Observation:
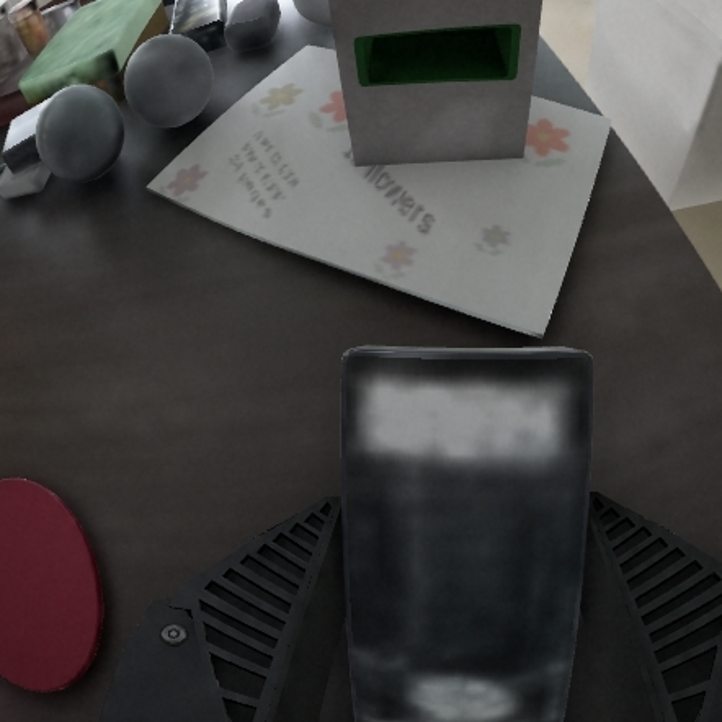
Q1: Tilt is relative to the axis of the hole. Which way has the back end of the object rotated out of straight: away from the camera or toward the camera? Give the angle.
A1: Away from the camera, 28.6°
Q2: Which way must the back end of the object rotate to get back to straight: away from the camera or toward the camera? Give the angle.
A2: Toward the camera, 28.6°
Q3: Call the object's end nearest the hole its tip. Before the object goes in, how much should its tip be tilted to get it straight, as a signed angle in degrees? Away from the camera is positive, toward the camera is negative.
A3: +28.6°
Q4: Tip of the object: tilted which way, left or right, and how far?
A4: 6.2° to the right
